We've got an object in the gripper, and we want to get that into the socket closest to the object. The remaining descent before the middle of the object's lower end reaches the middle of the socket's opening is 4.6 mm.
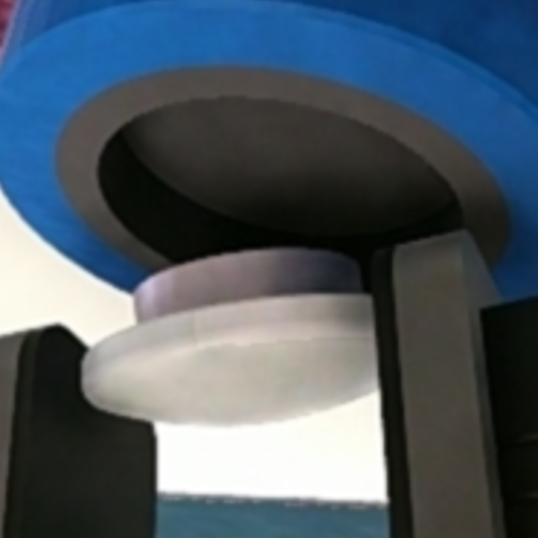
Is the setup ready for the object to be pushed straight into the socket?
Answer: Not yet. Tilt the object's tail end 19° to the left and 11° nearer to the camera, pivoting on its leading end. Shift the object 1.3 mm to the right and 5.3 mm nearer to the camera. Then guide it straight in.
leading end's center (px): [246, 285]
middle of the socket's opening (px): [277, 210]
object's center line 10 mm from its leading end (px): [261, 400]
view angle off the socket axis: 59°
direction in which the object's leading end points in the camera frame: [-0.12, -0.97, 0.20]
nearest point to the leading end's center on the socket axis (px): [267, 259]
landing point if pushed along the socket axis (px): [256, 238]
